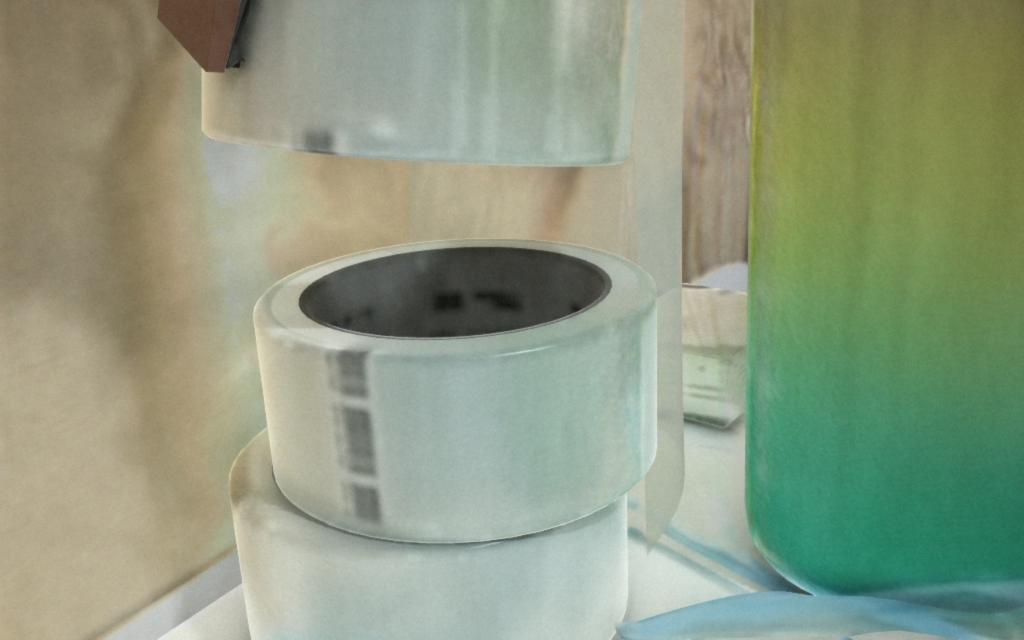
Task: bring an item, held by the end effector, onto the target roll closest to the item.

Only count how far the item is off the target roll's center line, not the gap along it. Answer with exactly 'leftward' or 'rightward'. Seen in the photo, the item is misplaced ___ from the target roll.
leftward
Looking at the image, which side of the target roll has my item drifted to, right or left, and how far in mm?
Left, 7 mm
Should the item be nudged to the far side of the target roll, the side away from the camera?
No
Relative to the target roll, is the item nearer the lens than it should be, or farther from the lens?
Farther
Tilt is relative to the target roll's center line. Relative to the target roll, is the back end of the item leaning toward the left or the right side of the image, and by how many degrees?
Toward the right side, 6.9 degrees
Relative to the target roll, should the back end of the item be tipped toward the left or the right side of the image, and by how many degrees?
Toward the left side, 6.9 degrees
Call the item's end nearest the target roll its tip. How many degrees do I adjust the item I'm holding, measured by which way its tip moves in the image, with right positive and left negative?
6.9°
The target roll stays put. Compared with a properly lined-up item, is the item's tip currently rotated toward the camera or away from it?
The tip is rotated 5.7° toward the camera.
